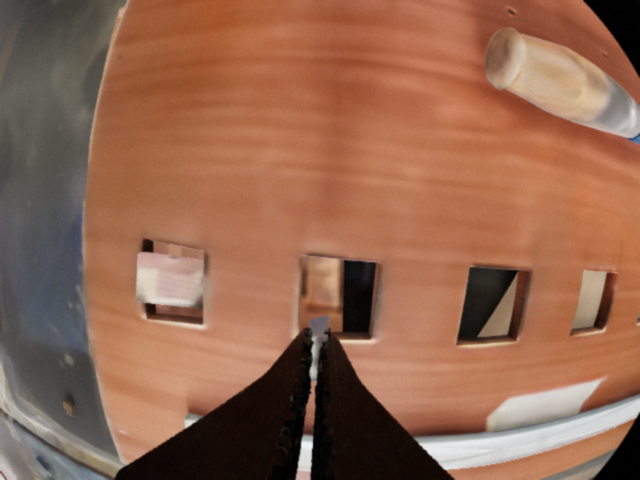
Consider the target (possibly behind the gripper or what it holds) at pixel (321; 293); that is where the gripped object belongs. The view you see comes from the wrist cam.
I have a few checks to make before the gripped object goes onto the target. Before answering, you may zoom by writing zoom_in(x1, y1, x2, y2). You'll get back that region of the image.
zoom_in(240, 230, 420, 410)
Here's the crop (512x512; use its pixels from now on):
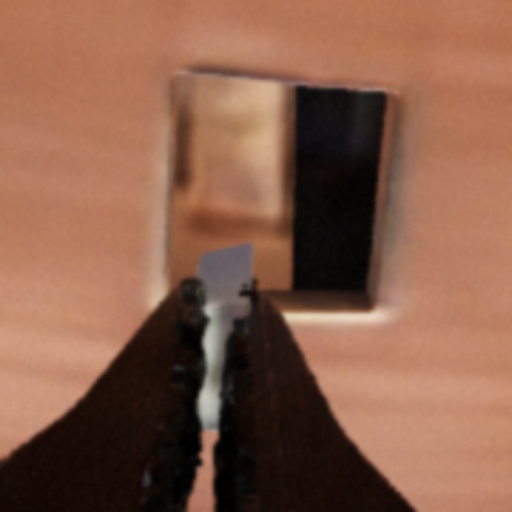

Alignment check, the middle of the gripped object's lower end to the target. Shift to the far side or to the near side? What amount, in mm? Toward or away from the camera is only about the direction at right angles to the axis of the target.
7.7 mm to the near side

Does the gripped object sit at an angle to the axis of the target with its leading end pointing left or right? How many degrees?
0.2° right

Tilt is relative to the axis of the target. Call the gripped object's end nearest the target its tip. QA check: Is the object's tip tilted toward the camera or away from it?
The tip is tilted 11.7° toward the camera.

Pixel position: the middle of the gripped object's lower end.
(221, 305)

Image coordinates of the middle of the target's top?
(232, 180)

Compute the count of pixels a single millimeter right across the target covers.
6.7

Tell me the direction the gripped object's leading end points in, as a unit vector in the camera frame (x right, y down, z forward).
[0.05, -0.28, 0.96]

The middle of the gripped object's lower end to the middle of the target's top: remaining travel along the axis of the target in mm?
Can't tell exactly from nearly end-on: roughly 18 to 33 mm. A side view would help.

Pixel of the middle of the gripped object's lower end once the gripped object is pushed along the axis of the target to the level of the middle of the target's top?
(228, 228)

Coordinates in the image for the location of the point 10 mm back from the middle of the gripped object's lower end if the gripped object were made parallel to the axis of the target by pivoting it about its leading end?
(217, 340)
